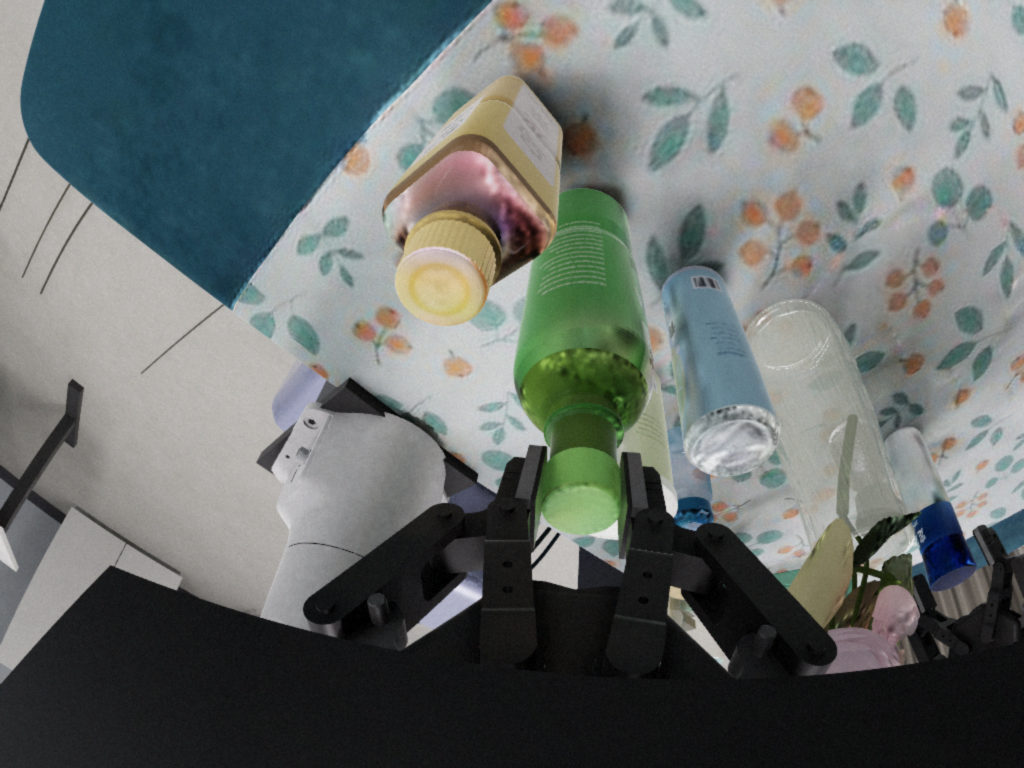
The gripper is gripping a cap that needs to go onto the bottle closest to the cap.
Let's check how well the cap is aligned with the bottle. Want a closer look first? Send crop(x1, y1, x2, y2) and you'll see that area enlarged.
crop(530, 410, 670, 550)
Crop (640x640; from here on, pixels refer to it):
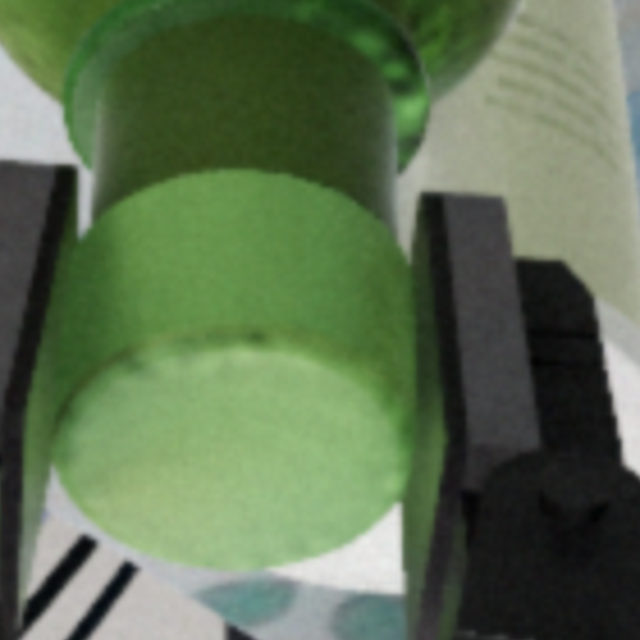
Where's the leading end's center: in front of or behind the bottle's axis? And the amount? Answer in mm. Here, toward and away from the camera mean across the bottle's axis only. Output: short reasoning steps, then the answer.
Leading end at [238, 299], bottle at [243, 271]
Gap along the axis ≈ 2.6 mm
Pushed straight on, it lands at [238, 274]
Its miss has a component of 3.6 px away from the viewer
Scale that way ≈ 7.42 px/mm
Offset = 3.6 / 7.42 = 0.5 mm
So: 0.5 mm behind
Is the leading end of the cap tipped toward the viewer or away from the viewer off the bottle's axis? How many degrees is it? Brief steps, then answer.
If it were straight, the cap would be seen about 52° from end-on
It's seen about 45° from end-on
Its back end leans 52 - 45 = 7° toward the viewer, so its leading end points away from the viewer
So: 7 degrees away
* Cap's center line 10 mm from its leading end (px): [235, 388]
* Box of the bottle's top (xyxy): [86, 170, 399, 363]
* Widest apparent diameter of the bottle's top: 313 px
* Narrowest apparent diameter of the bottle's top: 193 px
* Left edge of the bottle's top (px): [85, 268]
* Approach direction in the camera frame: [0.11, -0.68, 0.73]
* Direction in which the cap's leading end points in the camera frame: [0.11, -0.58, 0.81]
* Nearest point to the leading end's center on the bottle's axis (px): [242, 296]
